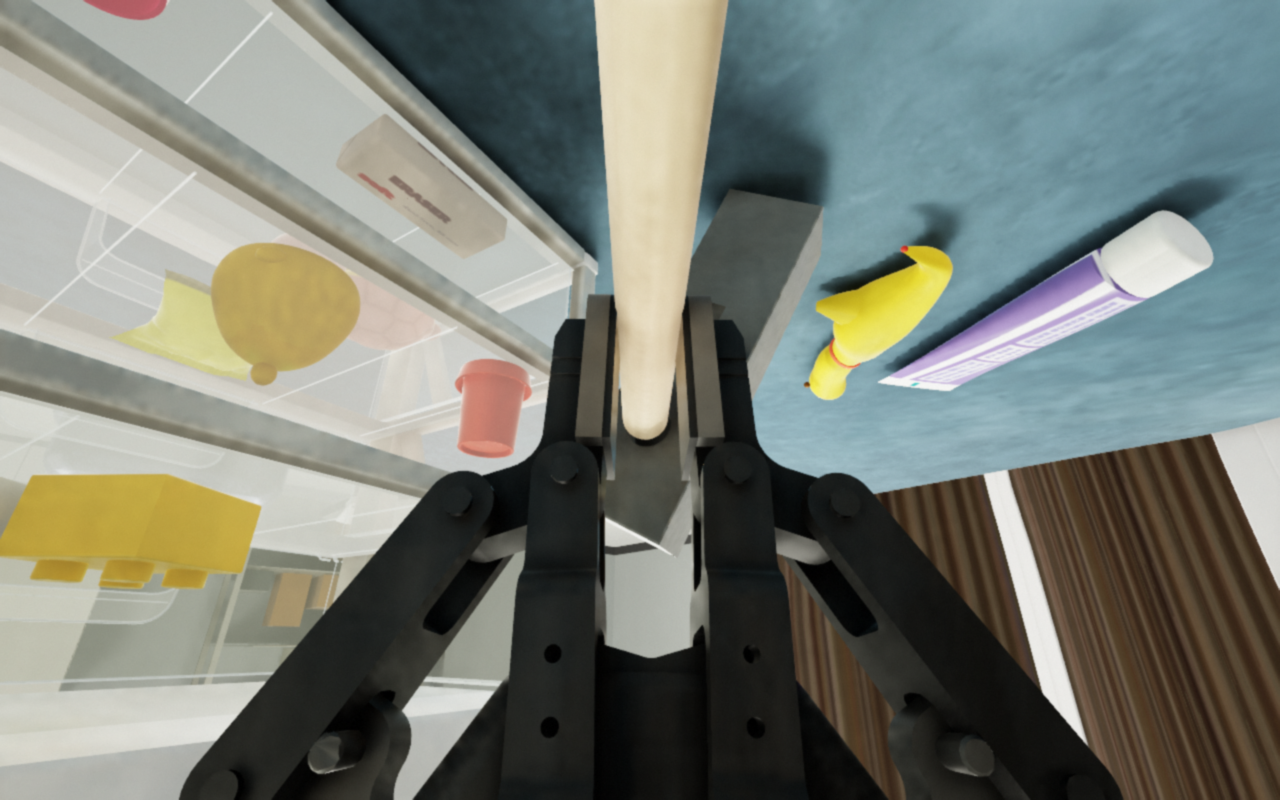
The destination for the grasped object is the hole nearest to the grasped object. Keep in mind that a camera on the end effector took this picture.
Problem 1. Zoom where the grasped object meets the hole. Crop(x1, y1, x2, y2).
crop(540, 320, 710, 490)
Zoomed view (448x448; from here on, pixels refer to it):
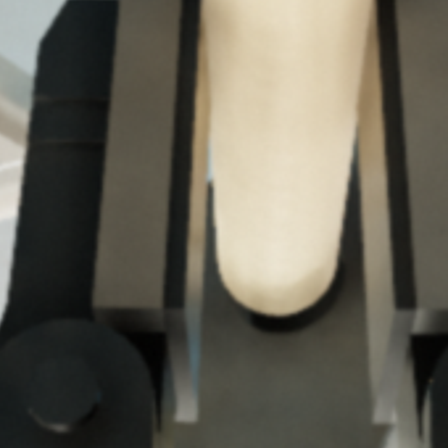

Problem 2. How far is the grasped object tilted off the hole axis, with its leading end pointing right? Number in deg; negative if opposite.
-15.4

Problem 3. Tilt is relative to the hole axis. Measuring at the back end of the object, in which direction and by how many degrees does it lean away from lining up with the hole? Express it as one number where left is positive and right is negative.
-15.4°

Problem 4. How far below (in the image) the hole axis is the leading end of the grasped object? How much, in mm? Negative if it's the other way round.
0.2

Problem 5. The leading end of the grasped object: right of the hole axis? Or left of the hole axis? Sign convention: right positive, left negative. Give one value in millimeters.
0.0

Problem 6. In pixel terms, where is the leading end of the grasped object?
[277, 264]

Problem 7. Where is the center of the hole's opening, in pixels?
[284, 274]

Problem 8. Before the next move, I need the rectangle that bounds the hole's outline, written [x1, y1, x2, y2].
[225, 218, 344, 333]

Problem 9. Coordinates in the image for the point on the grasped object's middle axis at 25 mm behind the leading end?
[279, 184]

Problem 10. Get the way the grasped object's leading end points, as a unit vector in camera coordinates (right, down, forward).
[0.00, 0.40, 0.92]

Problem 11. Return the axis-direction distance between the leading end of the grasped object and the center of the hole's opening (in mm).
4.1

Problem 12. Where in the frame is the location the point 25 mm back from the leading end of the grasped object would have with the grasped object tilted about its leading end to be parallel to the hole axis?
[221, 184]

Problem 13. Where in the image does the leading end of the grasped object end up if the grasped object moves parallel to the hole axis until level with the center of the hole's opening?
[284, 276]
